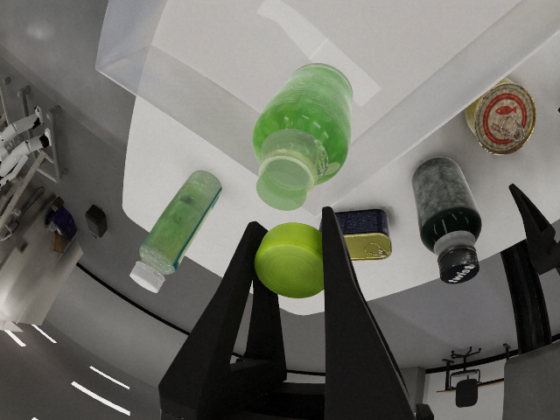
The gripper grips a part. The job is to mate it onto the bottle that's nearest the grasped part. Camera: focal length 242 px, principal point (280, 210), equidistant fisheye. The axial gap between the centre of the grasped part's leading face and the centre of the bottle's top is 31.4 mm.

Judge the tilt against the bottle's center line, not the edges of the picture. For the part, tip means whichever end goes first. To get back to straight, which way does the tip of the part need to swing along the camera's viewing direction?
Toward the camera
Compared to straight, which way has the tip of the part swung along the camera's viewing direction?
Away from the camera
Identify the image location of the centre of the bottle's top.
(280, 192)
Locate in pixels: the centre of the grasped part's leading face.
(296, 254)
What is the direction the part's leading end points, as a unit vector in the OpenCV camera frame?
[0.24, -0.46, 0.86]
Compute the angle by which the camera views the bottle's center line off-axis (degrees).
45.2 degrees
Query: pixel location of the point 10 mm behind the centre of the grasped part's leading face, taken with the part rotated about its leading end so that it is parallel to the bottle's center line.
(291, 275)
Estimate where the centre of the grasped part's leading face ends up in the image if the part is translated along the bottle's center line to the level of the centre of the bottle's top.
(310, 201)
